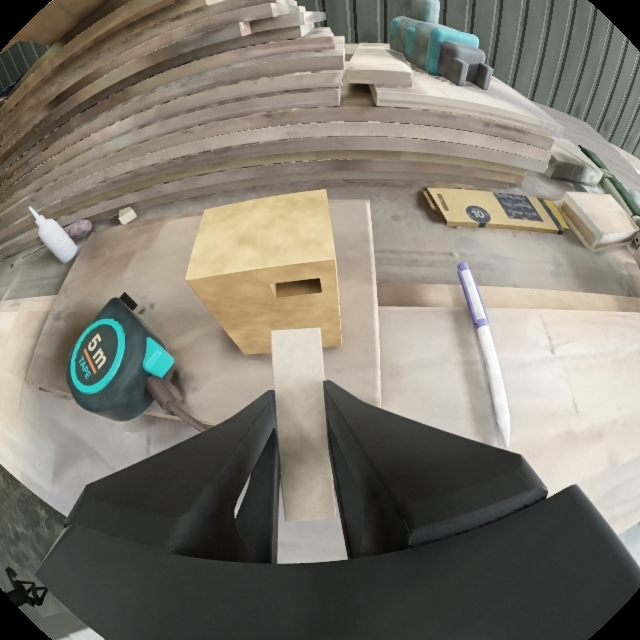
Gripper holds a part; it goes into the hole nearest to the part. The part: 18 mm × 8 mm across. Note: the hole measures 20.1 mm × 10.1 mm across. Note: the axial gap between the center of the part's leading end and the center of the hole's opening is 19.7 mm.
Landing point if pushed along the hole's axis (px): (294, 288)
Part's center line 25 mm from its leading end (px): (300, 399)
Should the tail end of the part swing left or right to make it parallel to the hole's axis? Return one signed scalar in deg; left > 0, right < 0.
+2
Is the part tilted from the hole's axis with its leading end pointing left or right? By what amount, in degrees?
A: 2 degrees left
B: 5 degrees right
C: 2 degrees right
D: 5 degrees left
A
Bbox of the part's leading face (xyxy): [270, 327, 320, 335]
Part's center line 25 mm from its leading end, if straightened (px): (298, 396)
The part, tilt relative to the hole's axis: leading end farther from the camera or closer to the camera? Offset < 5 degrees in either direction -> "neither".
Closer
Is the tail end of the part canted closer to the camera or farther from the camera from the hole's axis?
Farther
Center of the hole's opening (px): (296, 288)
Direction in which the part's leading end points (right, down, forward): [-0.08, -0.96, 0.28]
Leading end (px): (295, 331)
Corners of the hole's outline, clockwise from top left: (269, 284), (319, 277), (322, 292), (275, 298)
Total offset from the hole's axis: 0.0008 m
